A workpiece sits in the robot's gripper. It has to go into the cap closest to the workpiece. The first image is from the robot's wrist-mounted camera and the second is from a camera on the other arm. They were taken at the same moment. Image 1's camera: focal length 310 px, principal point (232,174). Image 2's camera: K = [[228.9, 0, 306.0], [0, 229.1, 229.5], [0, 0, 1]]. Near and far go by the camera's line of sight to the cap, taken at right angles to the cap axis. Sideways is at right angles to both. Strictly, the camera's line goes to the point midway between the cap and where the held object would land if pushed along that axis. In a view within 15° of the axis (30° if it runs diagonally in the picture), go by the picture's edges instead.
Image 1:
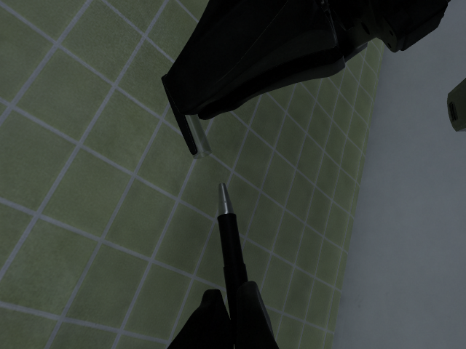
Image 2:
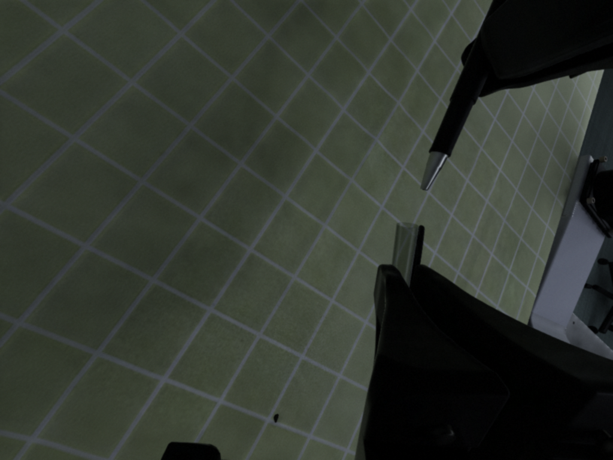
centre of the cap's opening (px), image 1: (203,155)
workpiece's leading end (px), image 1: (221,184)
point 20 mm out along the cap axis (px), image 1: (218,193)
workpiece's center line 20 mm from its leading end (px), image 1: (228,226)
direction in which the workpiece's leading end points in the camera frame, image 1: [-0.15, -0.91, 0.39]
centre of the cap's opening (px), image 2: (407,225)
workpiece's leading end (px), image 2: (423,189)
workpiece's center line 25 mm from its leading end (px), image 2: (449,131)
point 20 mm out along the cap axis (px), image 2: (413,181)
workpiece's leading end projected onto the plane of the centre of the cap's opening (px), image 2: (417,227)
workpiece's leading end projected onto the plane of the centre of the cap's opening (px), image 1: (208,150)

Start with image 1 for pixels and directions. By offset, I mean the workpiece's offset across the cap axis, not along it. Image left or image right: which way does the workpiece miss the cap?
Image right

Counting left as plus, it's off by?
-3.1 mm

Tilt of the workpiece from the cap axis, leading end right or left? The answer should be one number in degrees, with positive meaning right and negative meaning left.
12

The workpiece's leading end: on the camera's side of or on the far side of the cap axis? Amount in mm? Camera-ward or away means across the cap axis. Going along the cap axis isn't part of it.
4.6 mm to the camera's side

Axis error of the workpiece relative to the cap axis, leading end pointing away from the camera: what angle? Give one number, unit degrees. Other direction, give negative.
14

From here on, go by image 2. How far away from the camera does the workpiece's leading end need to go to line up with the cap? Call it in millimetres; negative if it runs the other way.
3.3
